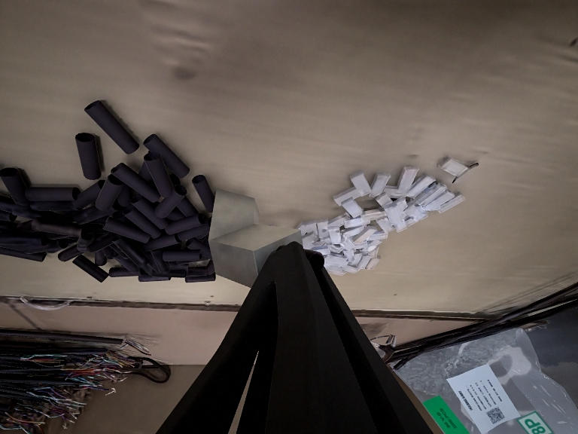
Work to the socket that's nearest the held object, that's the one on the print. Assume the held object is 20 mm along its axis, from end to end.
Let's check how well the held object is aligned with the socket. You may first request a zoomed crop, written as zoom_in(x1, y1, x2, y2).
zoom_in(250, 200, 360, 310)
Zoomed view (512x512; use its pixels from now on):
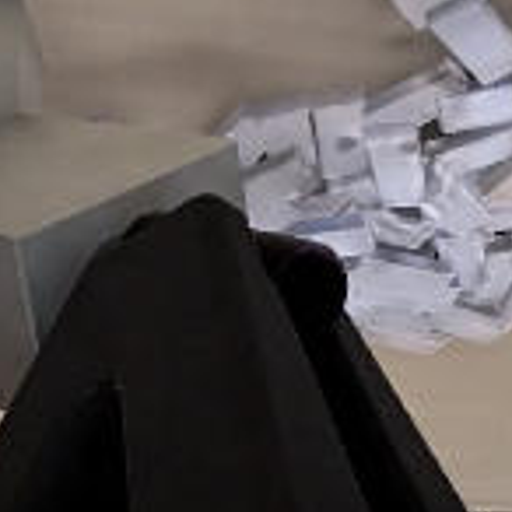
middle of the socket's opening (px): (121, 286)
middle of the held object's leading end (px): (154, 251)
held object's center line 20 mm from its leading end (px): (308, 289)
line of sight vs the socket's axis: 44°
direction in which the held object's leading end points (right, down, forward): [-0.53, -0.01, 0.85]
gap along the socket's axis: 2.7 mm
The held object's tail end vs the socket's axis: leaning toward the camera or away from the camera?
toward
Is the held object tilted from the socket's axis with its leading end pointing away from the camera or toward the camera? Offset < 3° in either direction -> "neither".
away
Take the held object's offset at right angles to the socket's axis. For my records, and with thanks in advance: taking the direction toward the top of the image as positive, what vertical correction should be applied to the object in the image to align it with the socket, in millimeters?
-3.3 mm
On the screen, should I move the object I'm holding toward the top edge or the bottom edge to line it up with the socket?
bottom
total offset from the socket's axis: 3.3 mm
